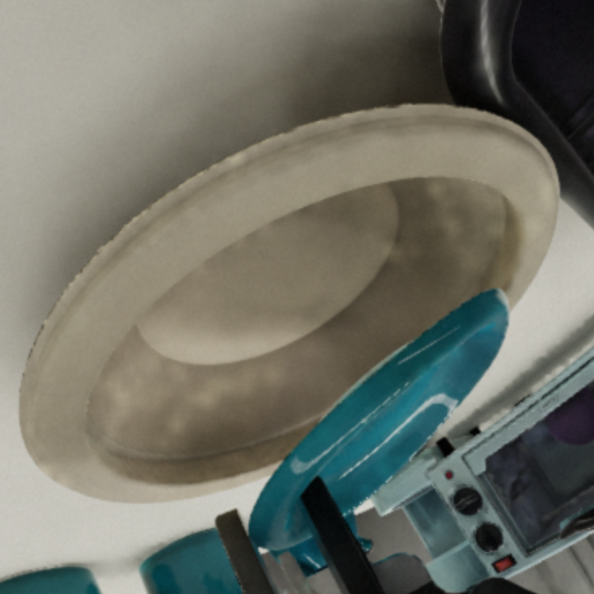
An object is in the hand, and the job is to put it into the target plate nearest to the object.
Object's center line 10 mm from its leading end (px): [394, 435]
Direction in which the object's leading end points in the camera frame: [-0.67, -0.64, 0.37]
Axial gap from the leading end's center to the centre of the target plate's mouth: 11.5 mm

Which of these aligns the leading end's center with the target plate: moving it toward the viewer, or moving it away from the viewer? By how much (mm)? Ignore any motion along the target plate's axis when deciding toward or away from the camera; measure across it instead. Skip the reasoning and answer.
Toward, 12.4 mm

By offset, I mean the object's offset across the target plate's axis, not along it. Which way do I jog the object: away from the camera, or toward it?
toward

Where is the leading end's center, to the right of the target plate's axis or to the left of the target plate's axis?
Right

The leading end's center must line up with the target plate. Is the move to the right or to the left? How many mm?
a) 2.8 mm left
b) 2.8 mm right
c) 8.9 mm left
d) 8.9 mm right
a

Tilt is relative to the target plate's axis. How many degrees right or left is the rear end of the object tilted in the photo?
13° right.

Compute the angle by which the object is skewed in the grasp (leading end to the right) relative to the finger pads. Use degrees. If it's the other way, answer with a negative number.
-15

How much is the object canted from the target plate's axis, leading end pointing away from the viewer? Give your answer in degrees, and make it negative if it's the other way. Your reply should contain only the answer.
1
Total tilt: 13°
